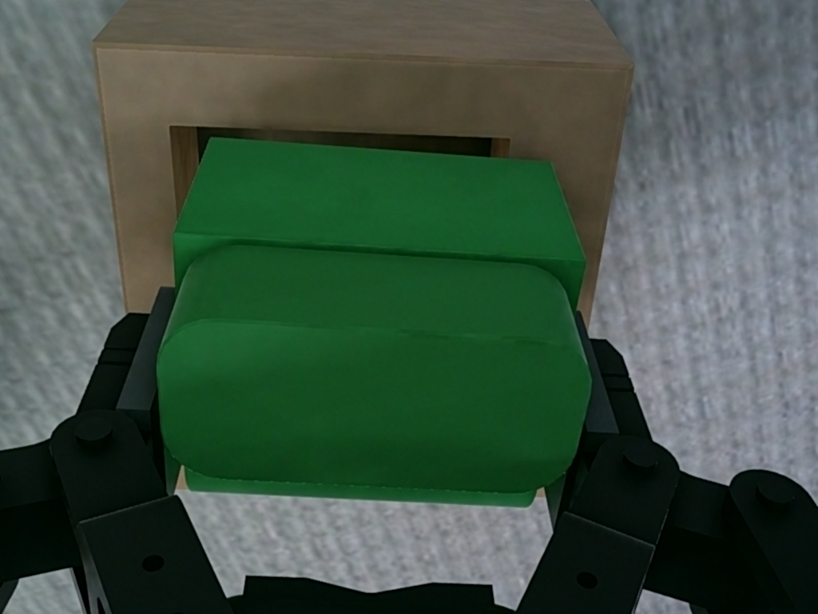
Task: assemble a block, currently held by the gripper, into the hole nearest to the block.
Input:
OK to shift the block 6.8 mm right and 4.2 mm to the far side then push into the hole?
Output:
No. That move goes the wrong way. Turn the block 2° counterclockwise, as seen from its rear end. Move the block 6.8 mm left and 4.2 mm to the far side. Then guide it straight in.
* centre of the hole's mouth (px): (339, 279)
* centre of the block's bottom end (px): (371, 294)
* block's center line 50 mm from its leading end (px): (367, 463)
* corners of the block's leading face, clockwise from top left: (209, 136), (552, 161), (504, 424), (216, 409)
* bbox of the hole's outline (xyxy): [168, 125, 510, 406]
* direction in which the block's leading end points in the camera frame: [-0.02, -0.54, 0.84]
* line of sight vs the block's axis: 32°
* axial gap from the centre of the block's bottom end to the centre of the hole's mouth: 12.8 mm
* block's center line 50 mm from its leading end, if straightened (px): (367, 461)
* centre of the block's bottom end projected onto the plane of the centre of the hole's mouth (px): (372, 263)
